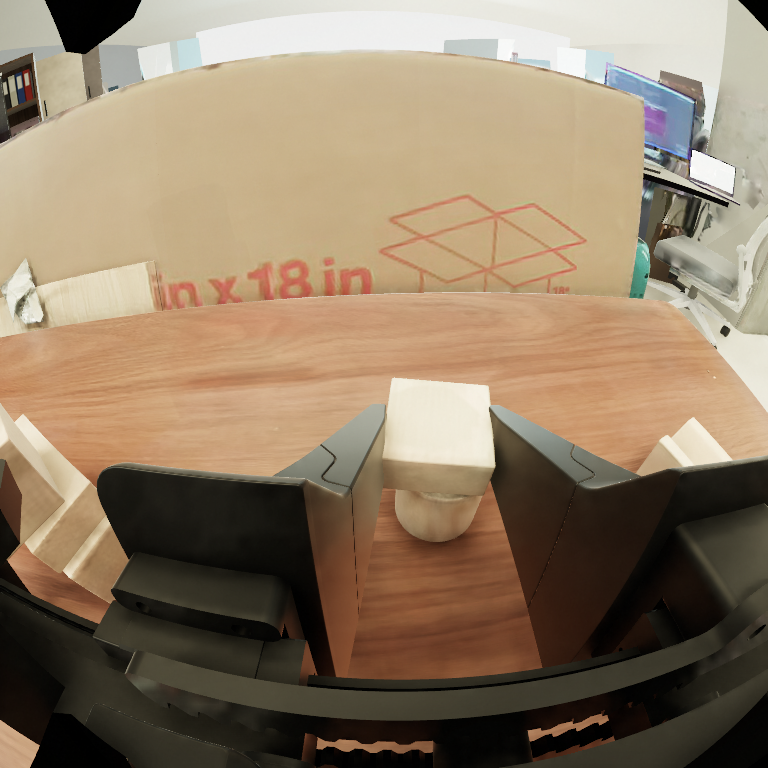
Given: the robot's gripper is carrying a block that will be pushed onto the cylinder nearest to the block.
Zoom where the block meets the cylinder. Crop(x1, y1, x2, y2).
crop(330, 370, 530, 570)
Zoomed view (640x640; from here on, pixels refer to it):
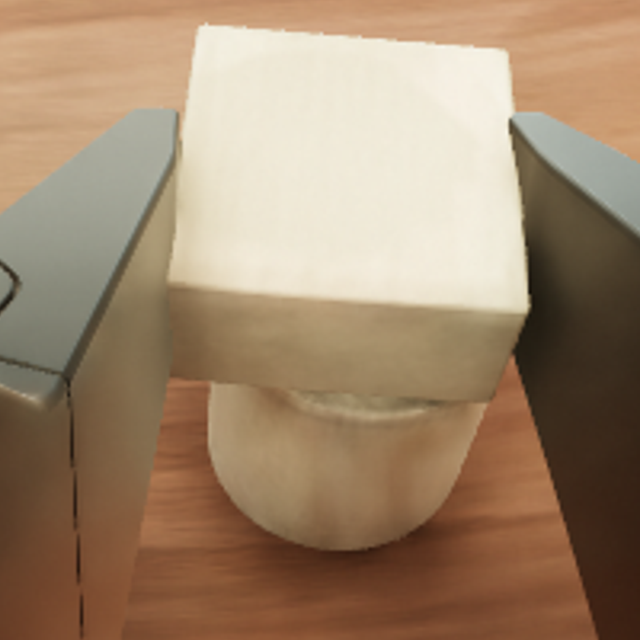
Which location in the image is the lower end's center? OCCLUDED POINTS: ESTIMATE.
[334, 259]
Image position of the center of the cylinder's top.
[370, 281]
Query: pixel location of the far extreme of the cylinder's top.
[391, 168]
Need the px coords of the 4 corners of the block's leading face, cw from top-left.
[196, 129], [481, 152], [493, 406], [160, 379]
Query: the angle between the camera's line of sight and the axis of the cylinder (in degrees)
37
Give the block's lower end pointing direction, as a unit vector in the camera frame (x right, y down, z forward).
[0.00, 0.72, 0.70]
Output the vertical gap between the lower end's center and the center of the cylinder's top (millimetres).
2.1
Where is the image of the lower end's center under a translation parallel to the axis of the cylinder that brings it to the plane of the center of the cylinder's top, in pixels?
[332, 272]
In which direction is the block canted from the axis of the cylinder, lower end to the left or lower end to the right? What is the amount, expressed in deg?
0 degrees
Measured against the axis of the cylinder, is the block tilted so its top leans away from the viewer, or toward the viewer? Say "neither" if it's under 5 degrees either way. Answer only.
neither
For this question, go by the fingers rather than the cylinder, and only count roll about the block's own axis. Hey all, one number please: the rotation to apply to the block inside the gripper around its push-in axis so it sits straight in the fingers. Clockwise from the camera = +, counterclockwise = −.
-6°
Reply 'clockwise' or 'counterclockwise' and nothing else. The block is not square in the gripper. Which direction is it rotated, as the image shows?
clockwise
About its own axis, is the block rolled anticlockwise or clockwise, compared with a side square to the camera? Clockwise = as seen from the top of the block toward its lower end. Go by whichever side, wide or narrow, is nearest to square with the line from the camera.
anticlockwise
